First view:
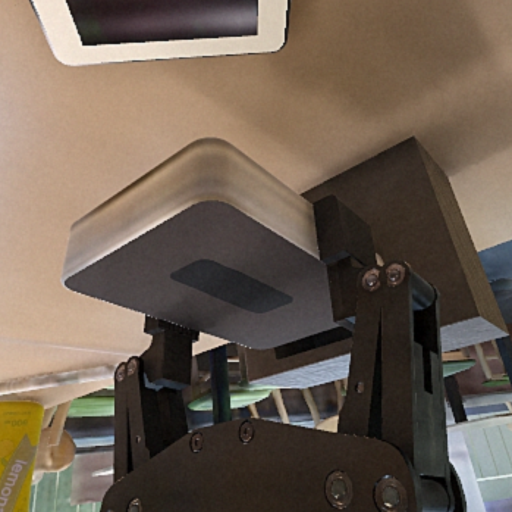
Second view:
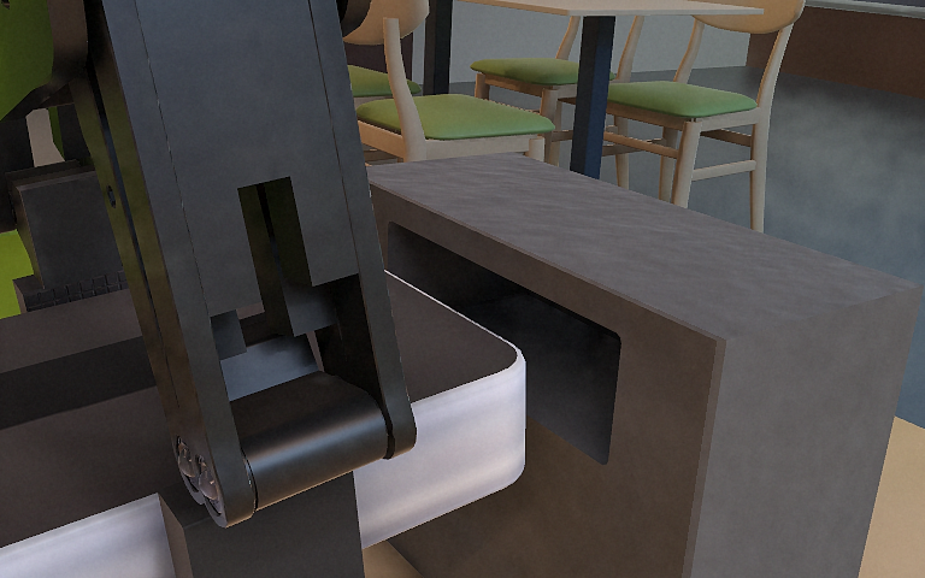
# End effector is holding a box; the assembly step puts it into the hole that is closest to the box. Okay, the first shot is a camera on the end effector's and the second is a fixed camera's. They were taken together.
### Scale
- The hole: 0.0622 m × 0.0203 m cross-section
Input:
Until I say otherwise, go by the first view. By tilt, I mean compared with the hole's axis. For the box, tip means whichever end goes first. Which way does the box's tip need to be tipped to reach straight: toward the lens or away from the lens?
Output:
Away from the lens, by 3°.
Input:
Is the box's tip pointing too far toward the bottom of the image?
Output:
Yes
